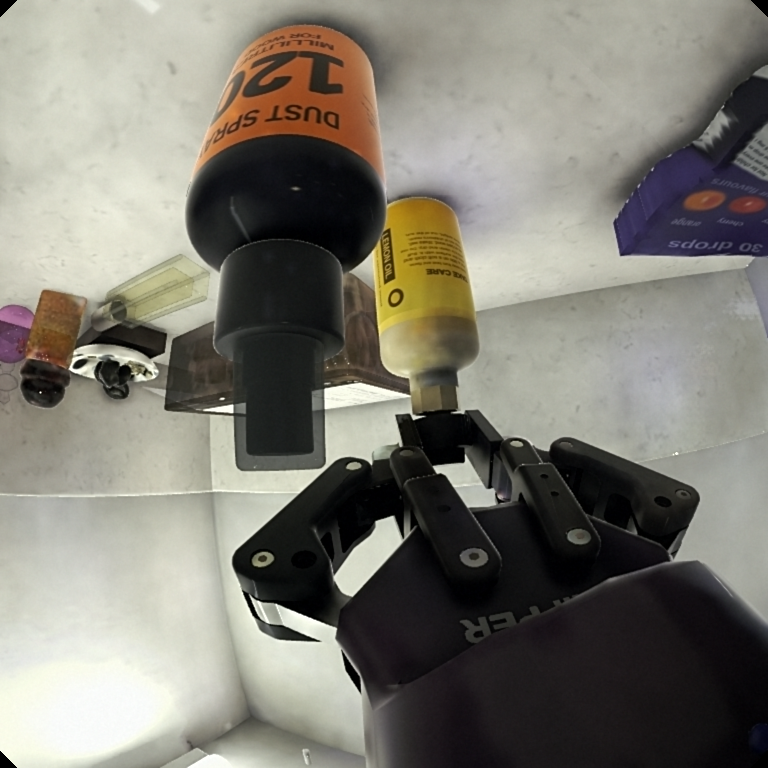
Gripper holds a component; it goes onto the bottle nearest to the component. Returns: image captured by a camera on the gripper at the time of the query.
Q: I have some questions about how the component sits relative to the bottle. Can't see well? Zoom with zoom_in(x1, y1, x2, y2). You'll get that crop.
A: zoom_in(400, 390, 500, 490)
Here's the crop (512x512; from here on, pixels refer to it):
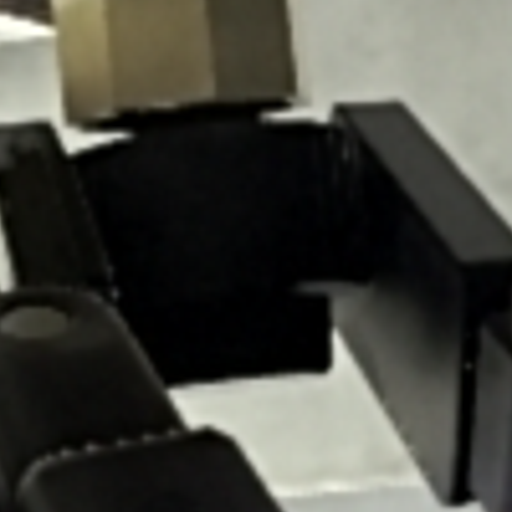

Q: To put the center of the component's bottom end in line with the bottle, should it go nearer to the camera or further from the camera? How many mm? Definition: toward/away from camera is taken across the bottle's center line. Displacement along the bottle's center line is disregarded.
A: Unclear from this view: somewhere between 6.0 mm nearer and 9.0 mm further. A closer look or another angle would help.

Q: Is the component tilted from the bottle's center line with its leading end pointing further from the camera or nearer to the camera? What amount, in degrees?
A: further, 5 degrees
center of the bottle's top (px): (189, 116)
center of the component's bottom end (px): (200, 153)
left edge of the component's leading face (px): (46, 171)
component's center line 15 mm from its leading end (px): (219, 323)
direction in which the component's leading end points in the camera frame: [-0.08, -0.95, 0.29]
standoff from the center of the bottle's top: 3.3 mm
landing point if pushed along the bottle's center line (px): (197, 116)
